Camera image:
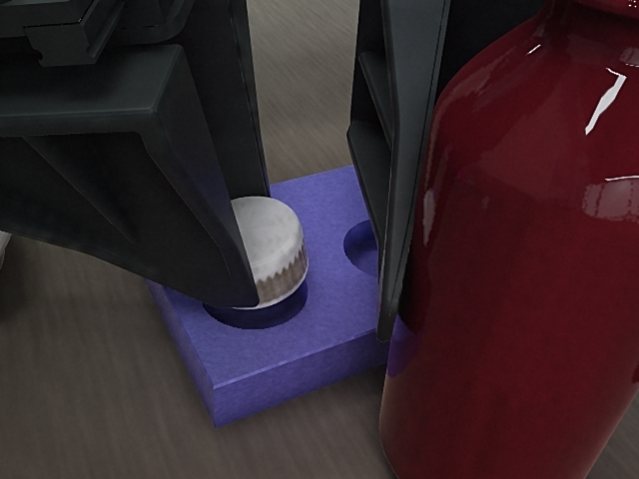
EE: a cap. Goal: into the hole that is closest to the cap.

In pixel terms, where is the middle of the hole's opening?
[253, 289]
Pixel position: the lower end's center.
[255, 268]
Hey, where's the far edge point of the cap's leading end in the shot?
[254, 231]
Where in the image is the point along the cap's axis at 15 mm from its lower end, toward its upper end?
[245, 230]
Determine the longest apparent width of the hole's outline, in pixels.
109 px
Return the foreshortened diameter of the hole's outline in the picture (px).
74 px
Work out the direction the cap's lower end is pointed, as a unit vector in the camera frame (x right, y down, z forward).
[0.11, 0.71, 0.70]
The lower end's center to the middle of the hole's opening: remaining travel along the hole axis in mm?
5.9 mm
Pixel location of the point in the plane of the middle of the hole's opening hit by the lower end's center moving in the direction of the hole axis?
[255, 283]
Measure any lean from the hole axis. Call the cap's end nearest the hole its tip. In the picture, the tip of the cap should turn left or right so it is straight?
left
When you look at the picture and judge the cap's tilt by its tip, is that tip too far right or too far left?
The tip is too far right.
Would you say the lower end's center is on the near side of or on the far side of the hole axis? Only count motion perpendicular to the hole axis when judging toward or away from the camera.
far side
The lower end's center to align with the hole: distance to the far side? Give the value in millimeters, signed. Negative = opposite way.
-2.5
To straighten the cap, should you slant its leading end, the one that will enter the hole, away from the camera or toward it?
toward
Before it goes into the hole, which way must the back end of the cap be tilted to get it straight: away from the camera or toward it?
The back end must be tilted 5.0° away from the camera.
